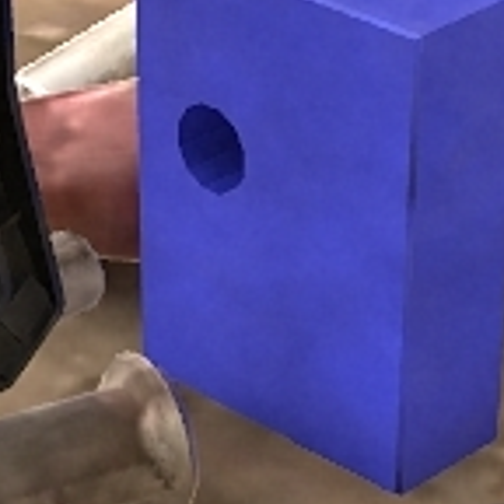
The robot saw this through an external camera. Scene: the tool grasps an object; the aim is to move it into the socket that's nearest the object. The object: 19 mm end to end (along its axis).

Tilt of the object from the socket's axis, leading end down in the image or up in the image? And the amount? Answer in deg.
0.6° down

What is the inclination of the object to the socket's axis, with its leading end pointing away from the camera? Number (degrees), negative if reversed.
-0.3

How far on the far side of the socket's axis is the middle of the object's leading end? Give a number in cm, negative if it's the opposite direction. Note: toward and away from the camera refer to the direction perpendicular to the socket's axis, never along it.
0.2

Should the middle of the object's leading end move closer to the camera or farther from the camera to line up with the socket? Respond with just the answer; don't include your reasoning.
Closer

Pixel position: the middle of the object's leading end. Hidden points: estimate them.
(79, 267)

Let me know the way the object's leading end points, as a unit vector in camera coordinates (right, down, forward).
[0.72, -0.40, 0.57]

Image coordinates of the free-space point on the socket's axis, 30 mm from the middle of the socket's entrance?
(31, 230)

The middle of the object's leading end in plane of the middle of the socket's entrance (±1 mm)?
No

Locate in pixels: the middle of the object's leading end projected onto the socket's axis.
(66, 215)

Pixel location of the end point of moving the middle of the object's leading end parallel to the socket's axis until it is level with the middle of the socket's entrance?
(222, 199)
